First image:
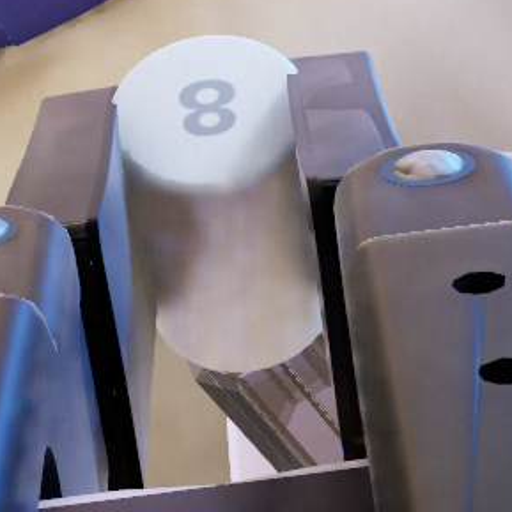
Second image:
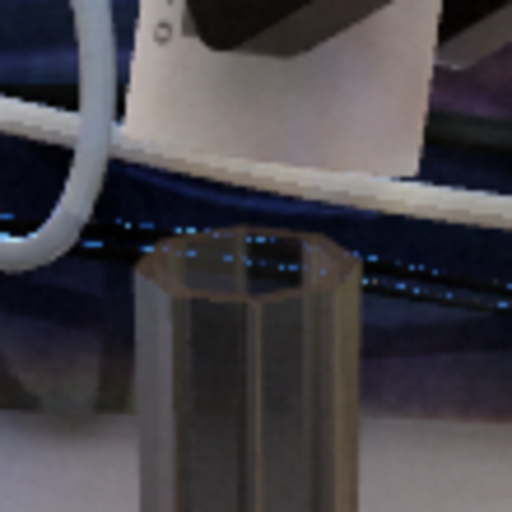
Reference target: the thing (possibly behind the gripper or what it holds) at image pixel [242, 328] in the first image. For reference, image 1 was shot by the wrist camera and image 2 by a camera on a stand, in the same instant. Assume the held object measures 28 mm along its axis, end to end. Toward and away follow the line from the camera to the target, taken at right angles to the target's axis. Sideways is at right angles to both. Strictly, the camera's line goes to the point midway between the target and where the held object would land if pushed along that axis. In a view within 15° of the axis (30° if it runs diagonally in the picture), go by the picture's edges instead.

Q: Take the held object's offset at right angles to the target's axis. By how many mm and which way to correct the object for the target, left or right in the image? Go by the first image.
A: 2.3 mm left

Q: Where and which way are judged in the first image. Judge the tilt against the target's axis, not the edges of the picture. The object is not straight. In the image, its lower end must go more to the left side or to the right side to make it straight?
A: right

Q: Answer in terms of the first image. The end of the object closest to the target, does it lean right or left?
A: It leans left.

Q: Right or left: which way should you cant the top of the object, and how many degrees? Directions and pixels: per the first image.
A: Left, 16 degrees
